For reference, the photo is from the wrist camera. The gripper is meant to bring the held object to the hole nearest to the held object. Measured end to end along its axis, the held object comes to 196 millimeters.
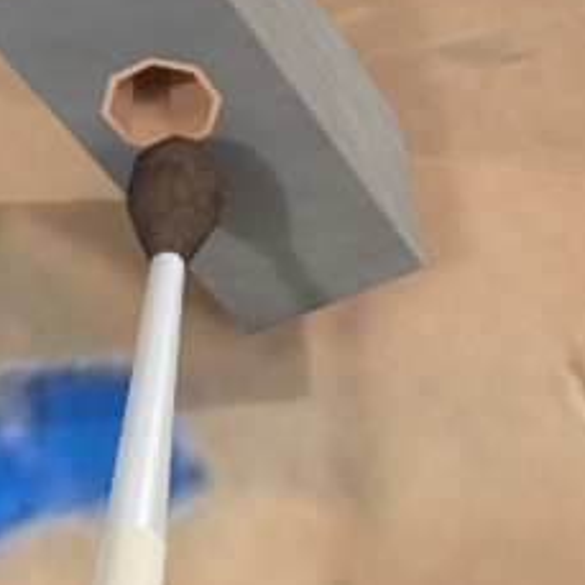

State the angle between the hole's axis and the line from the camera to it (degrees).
40
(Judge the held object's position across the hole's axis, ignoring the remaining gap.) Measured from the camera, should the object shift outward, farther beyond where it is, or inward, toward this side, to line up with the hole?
Inward
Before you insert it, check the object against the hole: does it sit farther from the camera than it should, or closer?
Farther
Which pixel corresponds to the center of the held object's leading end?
(181, 155)
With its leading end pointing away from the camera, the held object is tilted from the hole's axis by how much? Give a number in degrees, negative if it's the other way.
3
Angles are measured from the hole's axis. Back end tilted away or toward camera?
toward
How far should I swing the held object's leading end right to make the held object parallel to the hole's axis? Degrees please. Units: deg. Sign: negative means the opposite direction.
-4
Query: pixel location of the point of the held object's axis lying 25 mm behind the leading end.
(163, 295)
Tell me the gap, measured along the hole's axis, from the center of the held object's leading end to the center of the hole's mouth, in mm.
7.6
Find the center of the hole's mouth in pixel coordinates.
(161, 105)
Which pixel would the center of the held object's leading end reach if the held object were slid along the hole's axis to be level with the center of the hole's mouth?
(181, 116)
